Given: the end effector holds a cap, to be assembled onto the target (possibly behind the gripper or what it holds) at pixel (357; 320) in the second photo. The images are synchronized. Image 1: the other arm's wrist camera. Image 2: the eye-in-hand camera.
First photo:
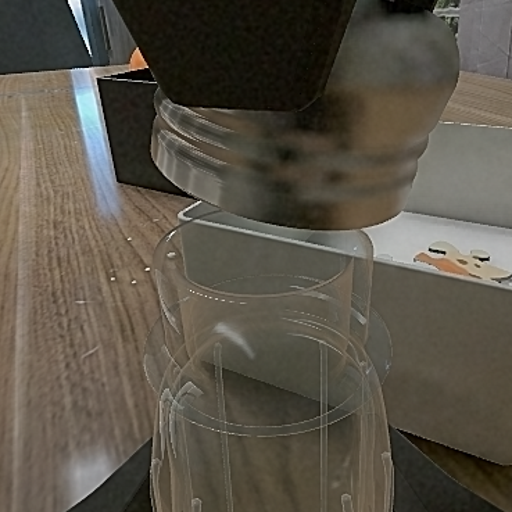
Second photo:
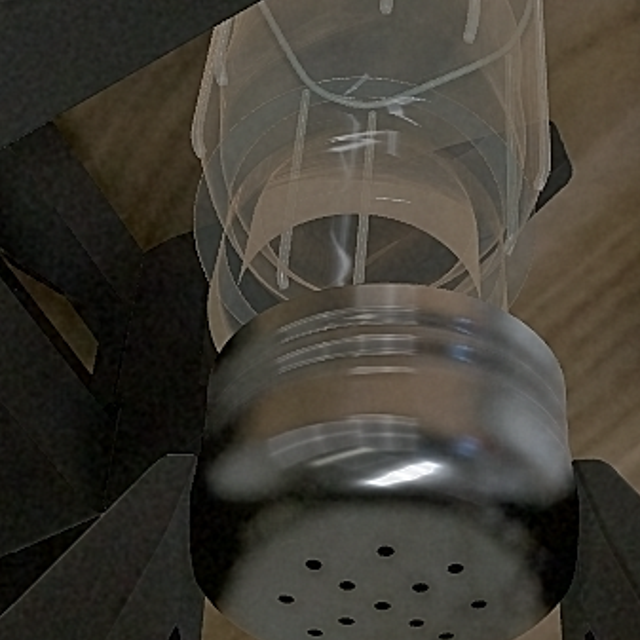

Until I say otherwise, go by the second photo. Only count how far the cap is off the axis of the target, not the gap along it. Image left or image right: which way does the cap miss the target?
Image right
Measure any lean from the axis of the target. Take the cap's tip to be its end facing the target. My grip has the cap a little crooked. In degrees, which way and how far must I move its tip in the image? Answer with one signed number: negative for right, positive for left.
-2°
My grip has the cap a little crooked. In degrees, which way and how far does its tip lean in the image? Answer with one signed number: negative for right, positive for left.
2°
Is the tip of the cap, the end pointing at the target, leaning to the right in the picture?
No
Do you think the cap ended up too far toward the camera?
No
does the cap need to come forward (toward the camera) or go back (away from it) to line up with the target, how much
forward, 1 mm
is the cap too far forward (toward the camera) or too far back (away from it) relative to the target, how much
too far back, 1 mm
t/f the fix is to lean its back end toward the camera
true
